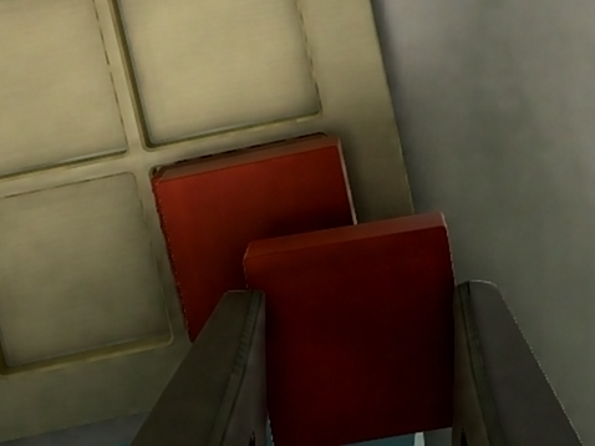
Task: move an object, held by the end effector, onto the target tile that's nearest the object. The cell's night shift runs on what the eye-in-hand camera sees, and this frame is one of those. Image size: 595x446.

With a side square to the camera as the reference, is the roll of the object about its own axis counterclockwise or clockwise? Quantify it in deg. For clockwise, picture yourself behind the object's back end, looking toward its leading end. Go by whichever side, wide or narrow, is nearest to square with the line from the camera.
10° counterclockwise

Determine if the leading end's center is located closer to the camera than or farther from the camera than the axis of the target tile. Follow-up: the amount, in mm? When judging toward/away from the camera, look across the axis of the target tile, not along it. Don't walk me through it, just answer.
4.5 mm farther

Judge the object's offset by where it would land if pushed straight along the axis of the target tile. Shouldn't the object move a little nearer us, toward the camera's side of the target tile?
Yes

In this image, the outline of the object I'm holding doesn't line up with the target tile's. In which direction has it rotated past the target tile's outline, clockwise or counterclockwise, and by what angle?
Clockwise, 3°.

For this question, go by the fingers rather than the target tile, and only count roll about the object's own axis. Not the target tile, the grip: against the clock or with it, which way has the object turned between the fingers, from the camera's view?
against

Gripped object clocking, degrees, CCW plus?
+9°

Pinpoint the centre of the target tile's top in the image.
(265, 252)

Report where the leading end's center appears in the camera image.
(360, 320)

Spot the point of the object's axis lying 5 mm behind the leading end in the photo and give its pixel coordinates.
(360, 340)

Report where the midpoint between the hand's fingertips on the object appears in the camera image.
(360, 316)

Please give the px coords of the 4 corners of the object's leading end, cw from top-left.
(248, 240), (442, 209), (471, 398), (279, 429)

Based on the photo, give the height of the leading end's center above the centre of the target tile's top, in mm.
6.5

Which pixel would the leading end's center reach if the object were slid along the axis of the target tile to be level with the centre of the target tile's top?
(360, 295)

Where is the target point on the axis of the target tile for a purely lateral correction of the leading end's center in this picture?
(259, 274)
